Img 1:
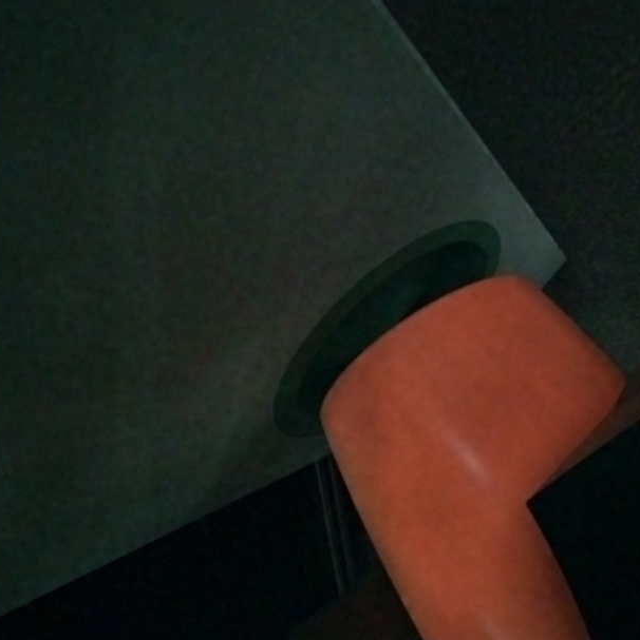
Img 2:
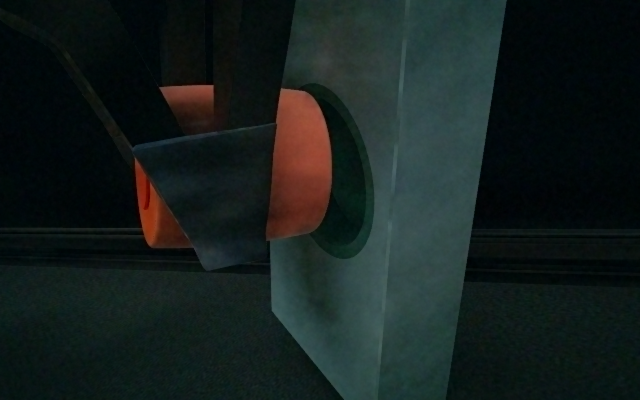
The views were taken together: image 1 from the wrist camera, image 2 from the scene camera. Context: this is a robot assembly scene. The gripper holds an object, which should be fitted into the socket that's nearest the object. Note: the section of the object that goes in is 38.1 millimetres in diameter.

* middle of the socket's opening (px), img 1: (405, 339)
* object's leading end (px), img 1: (434, 357)
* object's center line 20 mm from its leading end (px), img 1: (514, 475)
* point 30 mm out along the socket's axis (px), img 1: (532, 467)
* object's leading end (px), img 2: (304, 162)
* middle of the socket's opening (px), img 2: (323, 173)
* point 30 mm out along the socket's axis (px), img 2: (219, 197)
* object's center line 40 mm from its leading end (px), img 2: (142, 169)
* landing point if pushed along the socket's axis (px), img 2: (331, 156)
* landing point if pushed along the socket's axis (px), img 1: (398, 322)
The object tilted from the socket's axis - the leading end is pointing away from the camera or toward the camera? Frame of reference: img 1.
away
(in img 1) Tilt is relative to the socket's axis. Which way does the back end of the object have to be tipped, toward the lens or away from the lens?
Away from the lens
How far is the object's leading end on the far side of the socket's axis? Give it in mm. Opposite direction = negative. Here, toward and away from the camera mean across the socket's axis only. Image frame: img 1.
-8
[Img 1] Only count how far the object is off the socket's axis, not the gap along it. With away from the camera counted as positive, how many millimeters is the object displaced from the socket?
-8 mm
